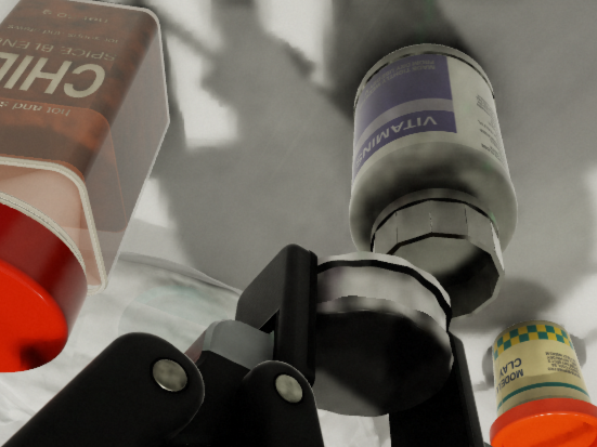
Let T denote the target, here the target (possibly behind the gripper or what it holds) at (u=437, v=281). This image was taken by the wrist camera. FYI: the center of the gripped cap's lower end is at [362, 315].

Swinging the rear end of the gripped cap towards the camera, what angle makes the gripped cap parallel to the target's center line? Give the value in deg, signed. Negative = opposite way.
0
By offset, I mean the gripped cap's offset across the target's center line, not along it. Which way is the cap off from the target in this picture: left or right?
left
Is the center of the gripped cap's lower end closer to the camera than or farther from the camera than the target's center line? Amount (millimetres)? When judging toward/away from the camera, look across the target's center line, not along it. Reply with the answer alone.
closer, 9.7 mm
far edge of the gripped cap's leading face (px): [368, 368]
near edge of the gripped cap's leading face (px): [356, 251]
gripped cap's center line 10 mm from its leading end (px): [361, 350]
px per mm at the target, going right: 3.9
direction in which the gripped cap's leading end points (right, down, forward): [0.02, -0.75, 0.66]
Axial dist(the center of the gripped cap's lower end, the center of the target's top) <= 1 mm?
no
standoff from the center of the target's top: 19.0 mm
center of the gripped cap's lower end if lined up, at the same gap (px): [442, 340]
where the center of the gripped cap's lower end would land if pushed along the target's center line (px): [364, 256]
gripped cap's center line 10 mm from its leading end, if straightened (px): [361, 350]
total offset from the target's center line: 20.6 mm
